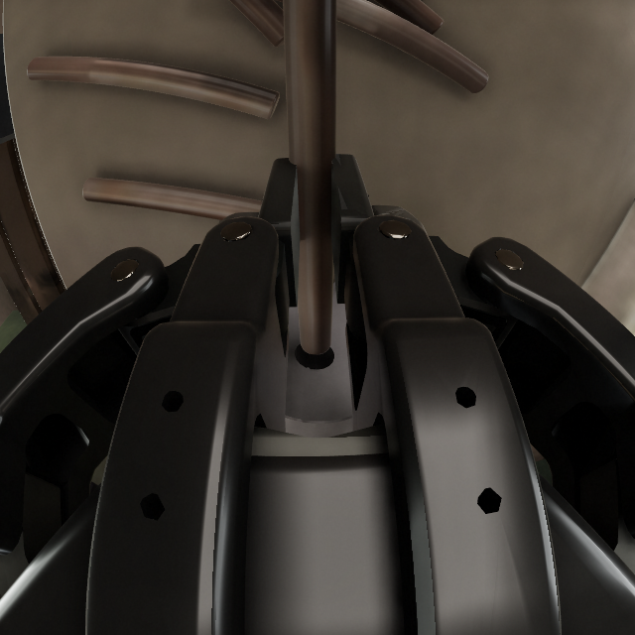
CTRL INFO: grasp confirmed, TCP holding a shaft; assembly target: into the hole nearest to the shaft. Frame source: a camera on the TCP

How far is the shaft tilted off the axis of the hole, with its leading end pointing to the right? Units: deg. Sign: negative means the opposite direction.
+6.6
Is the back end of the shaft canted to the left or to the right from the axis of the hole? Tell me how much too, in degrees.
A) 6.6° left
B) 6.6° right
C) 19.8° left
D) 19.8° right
A
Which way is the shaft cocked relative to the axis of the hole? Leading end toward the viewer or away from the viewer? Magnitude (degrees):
away, 3.5°
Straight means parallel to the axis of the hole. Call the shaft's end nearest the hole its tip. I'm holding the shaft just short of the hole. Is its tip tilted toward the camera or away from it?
Away from the camera.
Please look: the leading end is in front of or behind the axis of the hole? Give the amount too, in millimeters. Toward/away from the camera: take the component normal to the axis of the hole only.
behind, 2 mm
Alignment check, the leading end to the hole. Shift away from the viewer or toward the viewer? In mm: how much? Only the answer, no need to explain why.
toward, 2 mm
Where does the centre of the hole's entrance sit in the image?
(314, 354)
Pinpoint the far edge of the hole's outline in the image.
(316, 340)
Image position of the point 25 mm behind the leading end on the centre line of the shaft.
(314, 295)
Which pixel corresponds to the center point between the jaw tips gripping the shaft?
(314, 186)
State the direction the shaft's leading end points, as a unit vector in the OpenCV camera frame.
[0.01, 0.72, 0.69]
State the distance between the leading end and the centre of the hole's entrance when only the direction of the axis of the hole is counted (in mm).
4 mm
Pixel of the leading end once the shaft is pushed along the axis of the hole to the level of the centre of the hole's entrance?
(314, 351)
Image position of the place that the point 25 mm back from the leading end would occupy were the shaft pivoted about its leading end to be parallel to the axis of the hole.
(323, 293)
